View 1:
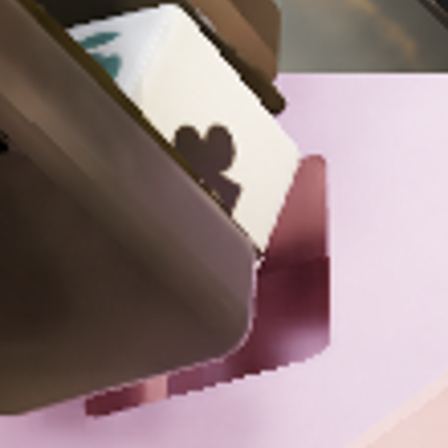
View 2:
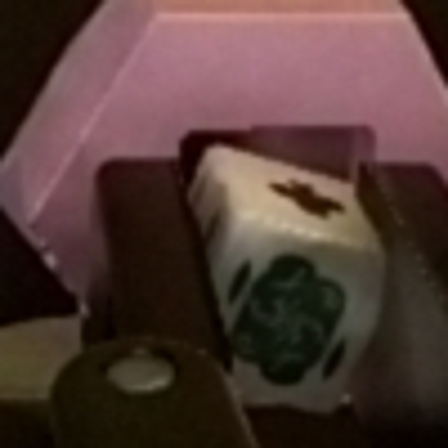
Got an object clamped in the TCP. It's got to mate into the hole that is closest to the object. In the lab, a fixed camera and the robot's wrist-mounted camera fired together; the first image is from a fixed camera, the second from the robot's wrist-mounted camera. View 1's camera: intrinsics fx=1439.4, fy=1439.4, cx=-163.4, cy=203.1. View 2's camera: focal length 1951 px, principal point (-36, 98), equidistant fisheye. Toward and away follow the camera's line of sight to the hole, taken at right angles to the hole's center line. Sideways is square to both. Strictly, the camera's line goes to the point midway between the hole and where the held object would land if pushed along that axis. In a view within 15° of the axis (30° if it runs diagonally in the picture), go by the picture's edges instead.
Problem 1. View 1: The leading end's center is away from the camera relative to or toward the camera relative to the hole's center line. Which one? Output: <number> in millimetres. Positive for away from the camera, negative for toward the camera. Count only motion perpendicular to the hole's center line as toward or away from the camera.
+2.1
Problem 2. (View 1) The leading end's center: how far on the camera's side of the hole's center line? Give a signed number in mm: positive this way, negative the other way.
-2.1
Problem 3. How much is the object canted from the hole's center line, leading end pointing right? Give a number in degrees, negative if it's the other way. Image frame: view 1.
+1
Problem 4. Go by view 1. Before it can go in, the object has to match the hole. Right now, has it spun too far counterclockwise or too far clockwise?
clockwise
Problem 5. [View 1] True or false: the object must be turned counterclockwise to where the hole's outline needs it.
True
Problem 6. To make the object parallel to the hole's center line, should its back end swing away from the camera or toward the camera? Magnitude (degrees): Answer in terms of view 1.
toward, 1 degree
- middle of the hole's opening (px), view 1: (204, 284)
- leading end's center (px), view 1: (177, 252)
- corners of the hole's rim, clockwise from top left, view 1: (106, 230), (332, 146), (329, 353), (76, 423)
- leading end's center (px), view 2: (257, 240)
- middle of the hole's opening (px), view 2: (273, 220)
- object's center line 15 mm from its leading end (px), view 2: (282, 315)
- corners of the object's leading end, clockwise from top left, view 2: (209, 134), (371, 186), (301, 340), (143, 292)
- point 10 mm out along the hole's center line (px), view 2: (291, 265)
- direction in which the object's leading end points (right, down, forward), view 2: [-0.01, -0.36, 0.93]
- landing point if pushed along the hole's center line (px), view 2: (253, 231)
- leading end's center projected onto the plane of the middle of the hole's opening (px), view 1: (193, 270)
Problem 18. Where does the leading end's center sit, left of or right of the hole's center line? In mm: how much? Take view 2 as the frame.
left, 2.0 mm
